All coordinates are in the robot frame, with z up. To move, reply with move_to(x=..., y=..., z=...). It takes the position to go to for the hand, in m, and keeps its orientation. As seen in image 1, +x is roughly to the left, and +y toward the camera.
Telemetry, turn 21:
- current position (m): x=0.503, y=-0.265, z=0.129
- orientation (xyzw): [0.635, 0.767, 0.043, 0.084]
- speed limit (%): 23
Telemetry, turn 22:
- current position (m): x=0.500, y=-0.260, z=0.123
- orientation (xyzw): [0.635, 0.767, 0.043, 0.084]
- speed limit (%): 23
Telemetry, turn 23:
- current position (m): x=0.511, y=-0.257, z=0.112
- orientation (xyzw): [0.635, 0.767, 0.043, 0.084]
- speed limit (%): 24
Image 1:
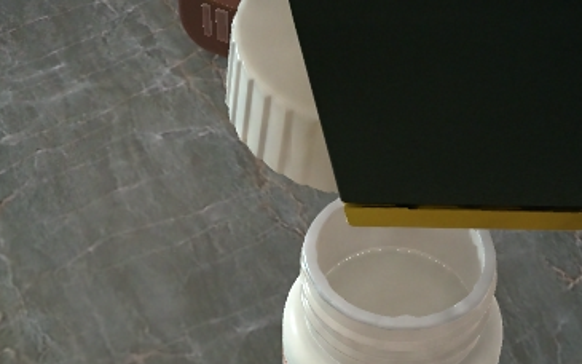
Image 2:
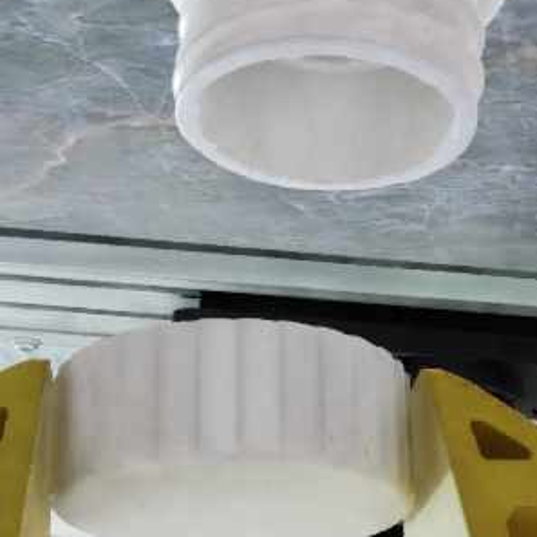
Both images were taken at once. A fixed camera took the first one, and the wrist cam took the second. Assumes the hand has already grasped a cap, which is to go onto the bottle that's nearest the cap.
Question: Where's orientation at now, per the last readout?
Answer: [0.635, 0.767, 0.043, 0.084]

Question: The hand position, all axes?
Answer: x=0.511, y=-0.257, z=0.112

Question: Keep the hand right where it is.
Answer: move_to(x=0.511, y=-0.257, z=0.112)

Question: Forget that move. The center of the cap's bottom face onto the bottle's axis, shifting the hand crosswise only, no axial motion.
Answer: move_to(x=0.500, y=-0.251, z=0.112)
